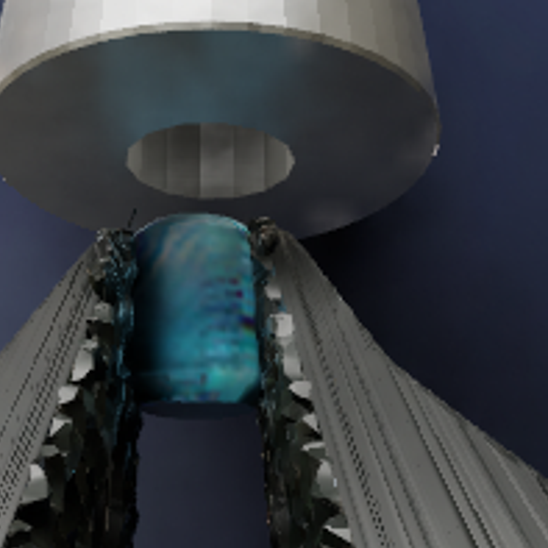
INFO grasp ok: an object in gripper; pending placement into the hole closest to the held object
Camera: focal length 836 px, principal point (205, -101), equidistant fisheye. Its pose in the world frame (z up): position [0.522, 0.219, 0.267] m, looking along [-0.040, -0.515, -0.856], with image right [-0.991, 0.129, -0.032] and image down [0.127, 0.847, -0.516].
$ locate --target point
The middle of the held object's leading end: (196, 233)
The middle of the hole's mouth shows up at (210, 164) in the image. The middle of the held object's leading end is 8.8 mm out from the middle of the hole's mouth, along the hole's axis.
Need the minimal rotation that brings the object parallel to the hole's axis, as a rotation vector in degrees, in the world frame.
[0, 0, 0]

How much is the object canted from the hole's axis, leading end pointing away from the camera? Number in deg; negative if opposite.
1

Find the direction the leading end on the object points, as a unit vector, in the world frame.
[-0.12, -0.96, -0.27]

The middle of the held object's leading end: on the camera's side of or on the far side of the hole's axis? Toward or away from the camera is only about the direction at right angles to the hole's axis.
far side

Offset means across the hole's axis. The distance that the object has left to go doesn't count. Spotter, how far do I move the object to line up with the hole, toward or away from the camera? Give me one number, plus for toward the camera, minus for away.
+1.9 mm

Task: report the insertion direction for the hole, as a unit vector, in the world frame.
[-0.13, -0.96, -0.26]
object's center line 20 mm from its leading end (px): (194, 392)
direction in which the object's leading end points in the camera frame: [0.00, -0.69, 0.72]
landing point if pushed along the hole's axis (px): (197, 170)
